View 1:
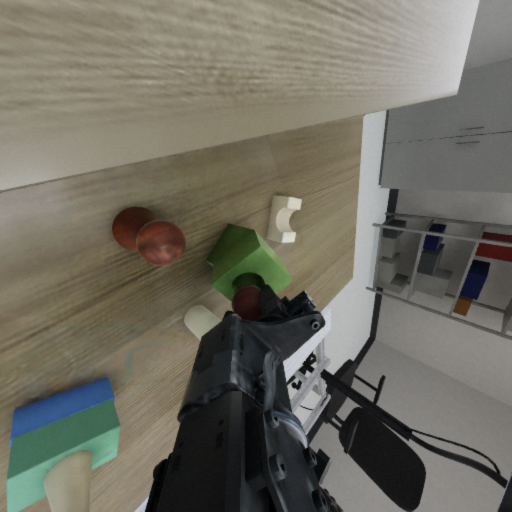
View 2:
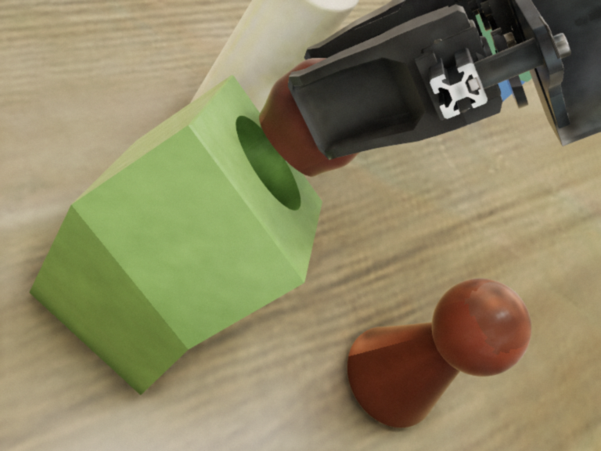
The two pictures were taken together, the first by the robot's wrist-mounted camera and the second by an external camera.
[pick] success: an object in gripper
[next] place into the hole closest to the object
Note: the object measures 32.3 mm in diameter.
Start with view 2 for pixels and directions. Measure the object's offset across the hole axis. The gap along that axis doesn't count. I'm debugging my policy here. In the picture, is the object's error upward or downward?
Upward
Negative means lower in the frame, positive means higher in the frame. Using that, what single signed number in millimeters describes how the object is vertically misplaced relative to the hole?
+1.7 mm
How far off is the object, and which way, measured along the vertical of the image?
1.7 mm toward the top
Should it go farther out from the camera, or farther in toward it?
Farther in toward the camera, 3.6 mm.
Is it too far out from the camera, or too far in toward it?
Too far out from the camera, 3.6 mm.
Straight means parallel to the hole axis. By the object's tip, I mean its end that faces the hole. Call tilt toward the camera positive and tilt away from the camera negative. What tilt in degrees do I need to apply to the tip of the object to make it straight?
+4°
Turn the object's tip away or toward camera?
toward
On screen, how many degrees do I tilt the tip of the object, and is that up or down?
8°, up
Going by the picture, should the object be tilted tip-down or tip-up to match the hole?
tip-up
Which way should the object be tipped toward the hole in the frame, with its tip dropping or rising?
rising
